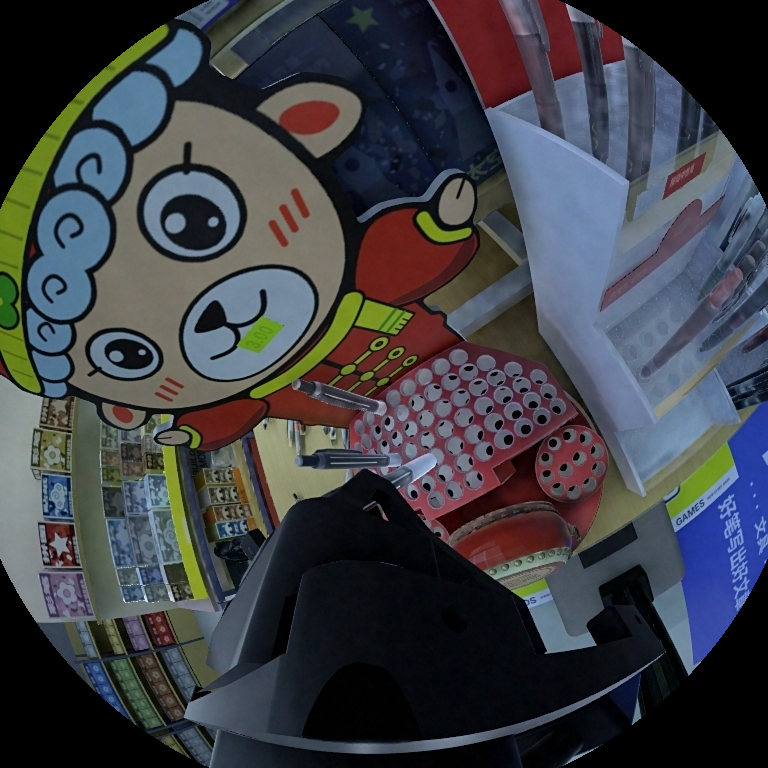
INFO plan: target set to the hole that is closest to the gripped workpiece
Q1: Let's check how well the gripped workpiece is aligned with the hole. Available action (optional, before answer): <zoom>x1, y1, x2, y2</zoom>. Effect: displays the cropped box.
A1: <zoom>390, 400, 490, 500</zoom>
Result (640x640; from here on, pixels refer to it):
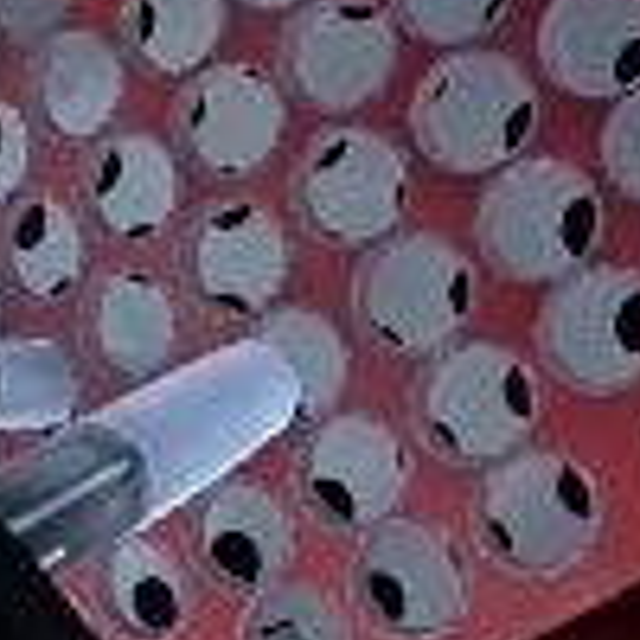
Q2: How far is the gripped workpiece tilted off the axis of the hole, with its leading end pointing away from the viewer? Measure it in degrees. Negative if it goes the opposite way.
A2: 3
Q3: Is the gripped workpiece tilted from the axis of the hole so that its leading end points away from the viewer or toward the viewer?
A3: Away
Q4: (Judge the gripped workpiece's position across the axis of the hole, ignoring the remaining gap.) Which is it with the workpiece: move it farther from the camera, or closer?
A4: Move it farther from the camera, 3 mm.
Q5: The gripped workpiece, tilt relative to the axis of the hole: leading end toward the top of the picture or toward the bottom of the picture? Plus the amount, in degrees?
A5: 7° up
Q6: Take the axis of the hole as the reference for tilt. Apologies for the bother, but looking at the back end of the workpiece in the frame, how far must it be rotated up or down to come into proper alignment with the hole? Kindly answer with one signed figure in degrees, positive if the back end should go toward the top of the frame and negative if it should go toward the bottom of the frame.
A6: +7°
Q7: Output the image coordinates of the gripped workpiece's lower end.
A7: (288, 366)
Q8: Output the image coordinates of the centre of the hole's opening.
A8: (291, 363)
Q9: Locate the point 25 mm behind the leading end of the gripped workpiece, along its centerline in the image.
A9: (217, 410)
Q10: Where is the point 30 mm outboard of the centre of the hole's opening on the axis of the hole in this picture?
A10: (188, 378)
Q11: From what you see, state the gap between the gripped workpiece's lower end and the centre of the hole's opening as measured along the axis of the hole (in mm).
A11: 9
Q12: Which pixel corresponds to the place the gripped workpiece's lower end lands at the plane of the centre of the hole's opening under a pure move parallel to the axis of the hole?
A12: (316, 362)
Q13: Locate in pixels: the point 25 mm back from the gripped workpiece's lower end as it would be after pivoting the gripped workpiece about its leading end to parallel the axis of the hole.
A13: (200, 380)
